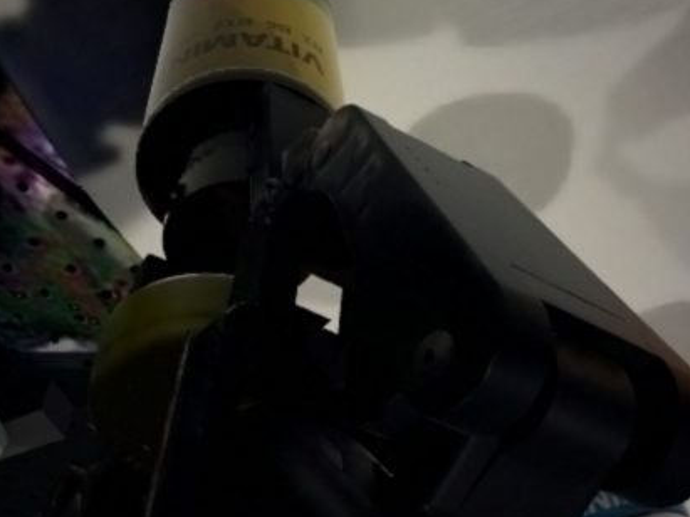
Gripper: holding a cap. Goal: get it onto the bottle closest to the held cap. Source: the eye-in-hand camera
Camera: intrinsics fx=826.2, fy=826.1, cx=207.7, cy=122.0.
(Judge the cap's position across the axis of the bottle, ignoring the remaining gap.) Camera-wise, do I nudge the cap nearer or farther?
nearer
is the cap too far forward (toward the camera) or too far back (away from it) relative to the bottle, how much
too far back, 4.8 mm
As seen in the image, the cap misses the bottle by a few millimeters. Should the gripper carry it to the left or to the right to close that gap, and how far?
To the right, 4.9 mm
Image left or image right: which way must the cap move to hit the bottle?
Image right
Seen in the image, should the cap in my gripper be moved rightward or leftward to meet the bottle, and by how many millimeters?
Rightward, 4.9 mm
